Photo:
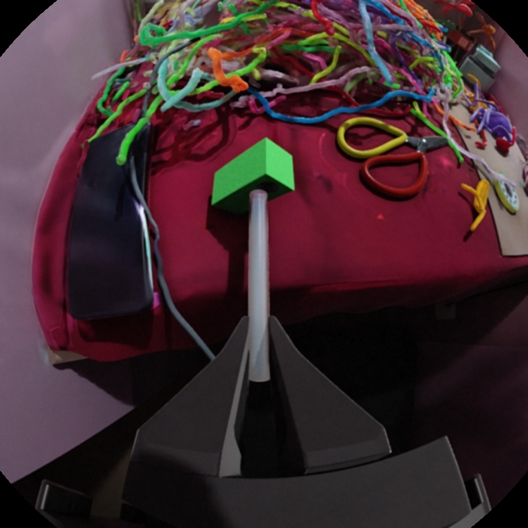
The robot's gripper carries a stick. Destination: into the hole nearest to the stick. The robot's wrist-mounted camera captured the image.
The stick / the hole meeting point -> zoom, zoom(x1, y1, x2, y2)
zoom(230, 160, 330, 260)
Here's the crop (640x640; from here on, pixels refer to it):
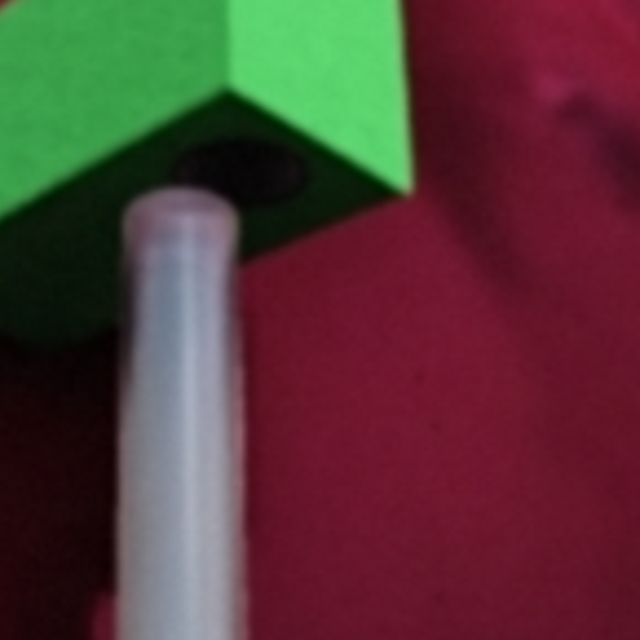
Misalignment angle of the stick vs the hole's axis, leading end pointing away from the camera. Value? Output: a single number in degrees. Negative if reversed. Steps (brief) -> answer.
If it were straight, the stick would be seen about 60° from end-on
It's seen about 55° from end-on
Its tail end leans 60 - 55 = 5° toward the camera, so its leading end points away from the camera
Answer: 5
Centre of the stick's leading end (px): (180, 220)
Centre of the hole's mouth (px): (239, 174)
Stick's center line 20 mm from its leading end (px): (180, 420)
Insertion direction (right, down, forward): [0.00, -0.98, 0.22]
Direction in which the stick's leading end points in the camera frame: [-0.01, -0.95, 0.30]
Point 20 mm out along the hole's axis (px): (240, 378)
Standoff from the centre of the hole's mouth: 3.8 mm
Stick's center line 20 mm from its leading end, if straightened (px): (177, 428)
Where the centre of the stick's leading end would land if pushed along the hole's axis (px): (180, 184)
